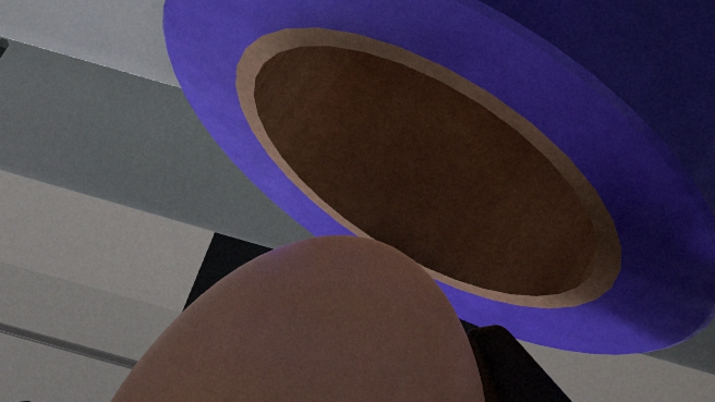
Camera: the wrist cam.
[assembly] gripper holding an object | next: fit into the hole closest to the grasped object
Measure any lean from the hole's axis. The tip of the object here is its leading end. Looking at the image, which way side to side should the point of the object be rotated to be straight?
Right
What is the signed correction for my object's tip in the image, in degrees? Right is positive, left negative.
10.0°
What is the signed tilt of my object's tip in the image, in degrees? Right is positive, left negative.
-10.0°
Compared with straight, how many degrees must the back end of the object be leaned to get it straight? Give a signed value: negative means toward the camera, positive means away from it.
-2.7°
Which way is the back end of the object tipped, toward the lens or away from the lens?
Away from the lens
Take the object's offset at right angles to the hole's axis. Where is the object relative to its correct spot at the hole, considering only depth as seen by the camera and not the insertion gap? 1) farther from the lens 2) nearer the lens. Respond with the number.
1
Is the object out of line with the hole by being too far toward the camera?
No
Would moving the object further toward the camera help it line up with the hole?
Yes
